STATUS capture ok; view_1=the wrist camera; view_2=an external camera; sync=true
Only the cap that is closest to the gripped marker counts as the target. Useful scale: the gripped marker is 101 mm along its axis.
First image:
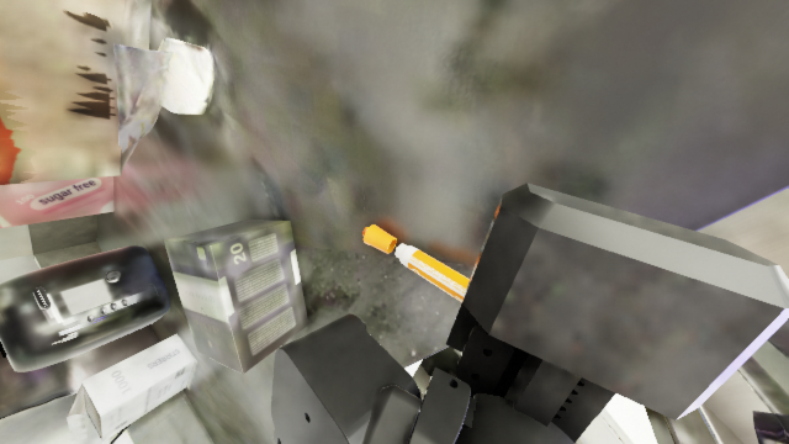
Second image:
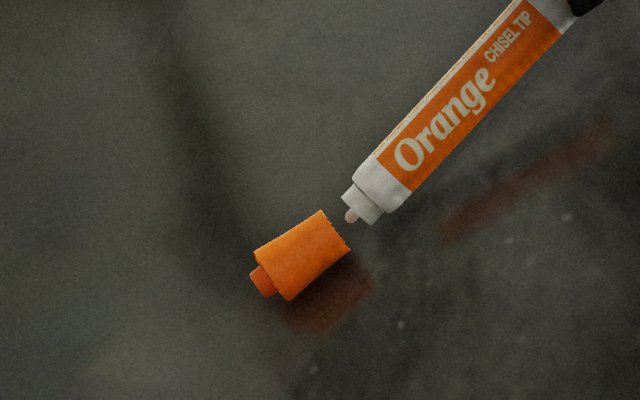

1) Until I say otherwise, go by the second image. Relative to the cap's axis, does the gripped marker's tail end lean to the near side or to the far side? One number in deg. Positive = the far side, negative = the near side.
-5
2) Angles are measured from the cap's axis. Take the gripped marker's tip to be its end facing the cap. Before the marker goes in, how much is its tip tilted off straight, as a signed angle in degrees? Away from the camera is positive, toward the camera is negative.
+5°
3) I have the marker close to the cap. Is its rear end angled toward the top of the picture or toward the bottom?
Top
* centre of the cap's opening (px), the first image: (391, 246)
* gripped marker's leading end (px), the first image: (396, 247)
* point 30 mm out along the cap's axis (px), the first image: (422, 263)
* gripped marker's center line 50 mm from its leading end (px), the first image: (446, 278)
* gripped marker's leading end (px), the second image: (346, 221)
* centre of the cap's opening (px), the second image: (335, 230)
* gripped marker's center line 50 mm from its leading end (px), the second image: (462, 98)
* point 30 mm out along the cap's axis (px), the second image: (417, 170)
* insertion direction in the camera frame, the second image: [-0.81, 0.59, 0.01]
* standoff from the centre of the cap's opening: 4.2 mm
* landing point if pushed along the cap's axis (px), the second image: (335, 229)
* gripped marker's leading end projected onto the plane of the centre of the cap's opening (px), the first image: (392, 245)
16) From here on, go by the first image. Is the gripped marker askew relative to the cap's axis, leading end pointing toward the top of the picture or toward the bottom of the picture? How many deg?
up, 2 degrees
